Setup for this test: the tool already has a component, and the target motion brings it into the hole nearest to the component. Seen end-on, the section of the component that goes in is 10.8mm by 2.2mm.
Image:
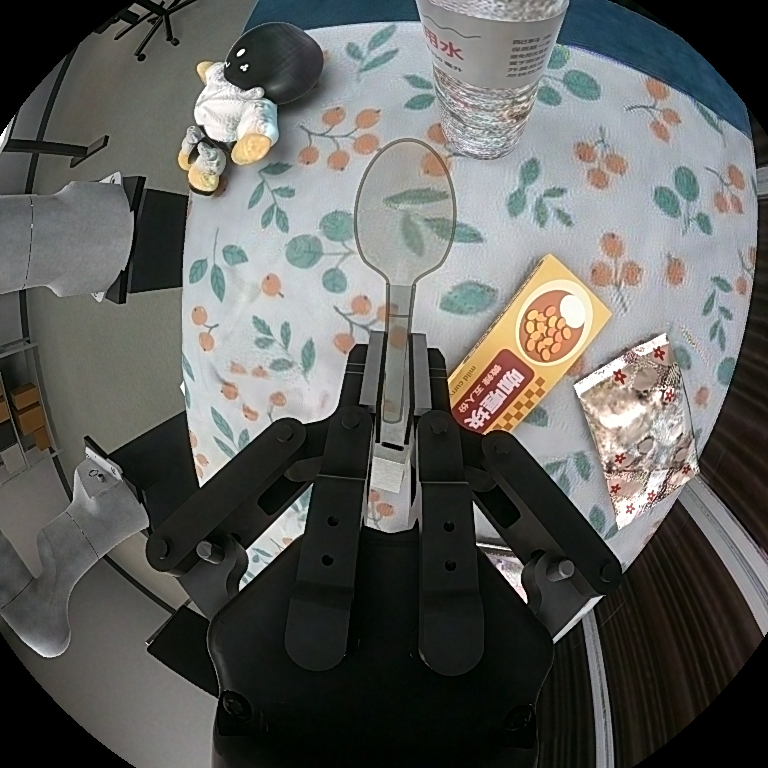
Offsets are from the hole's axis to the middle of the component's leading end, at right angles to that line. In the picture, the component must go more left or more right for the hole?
More right
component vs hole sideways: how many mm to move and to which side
2.1 mm, right
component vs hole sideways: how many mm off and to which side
2.1 mm, left
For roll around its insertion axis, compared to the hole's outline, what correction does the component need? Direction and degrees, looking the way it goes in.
Clockwise 13°
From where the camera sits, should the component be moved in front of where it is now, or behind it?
behind
